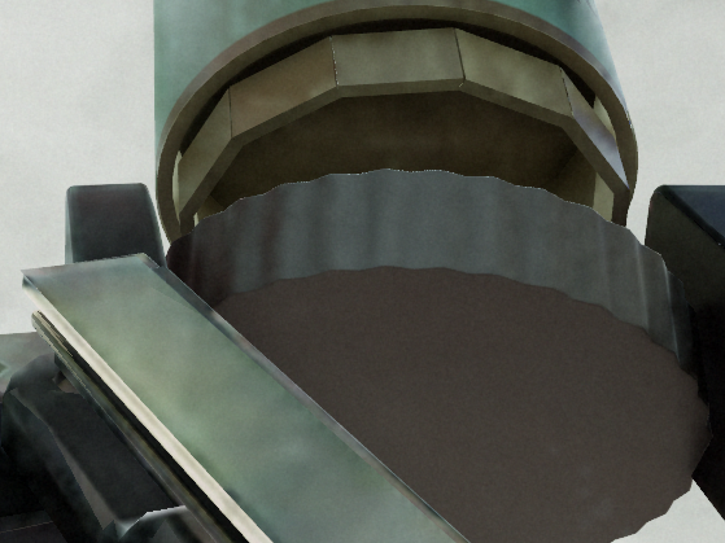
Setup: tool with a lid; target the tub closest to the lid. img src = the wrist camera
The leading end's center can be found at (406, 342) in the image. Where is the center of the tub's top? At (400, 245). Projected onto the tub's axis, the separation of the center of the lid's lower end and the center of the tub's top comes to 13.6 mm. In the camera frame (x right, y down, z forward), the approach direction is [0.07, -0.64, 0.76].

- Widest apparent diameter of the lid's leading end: 562 px
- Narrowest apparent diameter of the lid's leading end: 316 px
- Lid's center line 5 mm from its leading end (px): (407, 390)
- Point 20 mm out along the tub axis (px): (425, 413)
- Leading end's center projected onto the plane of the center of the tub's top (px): (391, 232)
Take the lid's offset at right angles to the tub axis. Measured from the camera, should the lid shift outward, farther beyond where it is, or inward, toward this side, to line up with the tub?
Outward
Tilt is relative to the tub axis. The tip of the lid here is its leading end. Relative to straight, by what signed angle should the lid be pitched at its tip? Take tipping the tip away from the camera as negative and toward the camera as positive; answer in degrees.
-5°
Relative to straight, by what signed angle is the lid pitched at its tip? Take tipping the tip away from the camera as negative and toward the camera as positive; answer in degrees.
+5°
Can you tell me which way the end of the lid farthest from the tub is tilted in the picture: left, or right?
Left
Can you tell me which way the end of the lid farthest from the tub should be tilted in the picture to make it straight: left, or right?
Right
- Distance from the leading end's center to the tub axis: 2 mm
